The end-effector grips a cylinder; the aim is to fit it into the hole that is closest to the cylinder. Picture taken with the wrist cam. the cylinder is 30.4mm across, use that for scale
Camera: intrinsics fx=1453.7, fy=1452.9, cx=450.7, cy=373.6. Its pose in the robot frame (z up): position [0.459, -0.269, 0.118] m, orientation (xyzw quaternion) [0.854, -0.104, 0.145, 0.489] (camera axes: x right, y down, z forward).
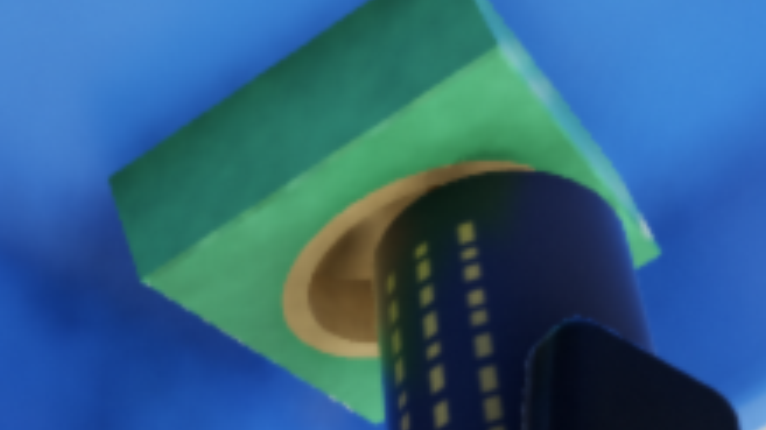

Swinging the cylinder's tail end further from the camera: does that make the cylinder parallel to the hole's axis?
Yes
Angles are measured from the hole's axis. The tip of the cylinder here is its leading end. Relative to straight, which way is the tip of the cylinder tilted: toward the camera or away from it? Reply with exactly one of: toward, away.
away
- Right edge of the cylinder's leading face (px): (623, 223)
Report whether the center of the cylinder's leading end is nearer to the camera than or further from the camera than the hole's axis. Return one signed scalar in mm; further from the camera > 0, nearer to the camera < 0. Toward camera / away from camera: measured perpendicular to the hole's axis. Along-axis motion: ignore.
-5.1
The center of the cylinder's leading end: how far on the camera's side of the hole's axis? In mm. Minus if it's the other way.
5.1
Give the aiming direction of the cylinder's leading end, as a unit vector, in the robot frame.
[0.24, -0.17, -0.95]
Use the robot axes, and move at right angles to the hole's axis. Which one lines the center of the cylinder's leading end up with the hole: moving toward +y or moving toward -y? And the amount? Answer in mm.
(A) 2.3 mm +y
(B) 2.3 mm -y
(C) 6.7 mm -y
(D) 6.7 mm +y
C
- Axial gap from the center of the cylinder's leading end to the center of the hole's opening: 6.7 mm
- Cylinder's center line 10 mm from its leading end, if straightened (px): (531, 327)
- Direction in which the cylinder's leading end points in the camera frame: [-0.10, -0.76, 0.64]
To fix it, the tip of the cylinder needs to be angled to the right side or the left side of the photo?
It needs to be angled to the left side.
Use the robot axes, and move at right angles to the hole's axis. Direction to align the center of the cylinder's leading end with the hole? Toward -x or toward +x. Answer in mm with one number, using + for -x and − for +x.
6.8
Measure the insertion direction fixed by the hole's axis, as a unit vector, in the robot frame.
[0.00, 0.00, -1.00]
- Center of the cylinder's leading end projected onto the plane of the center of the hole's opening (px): (479, 218)
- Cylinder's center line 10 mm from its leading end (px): (510, 322)
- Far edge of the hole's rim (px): (458, 323)
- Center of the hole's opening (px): (429, 266)
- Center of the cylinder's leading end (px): (499, 260)
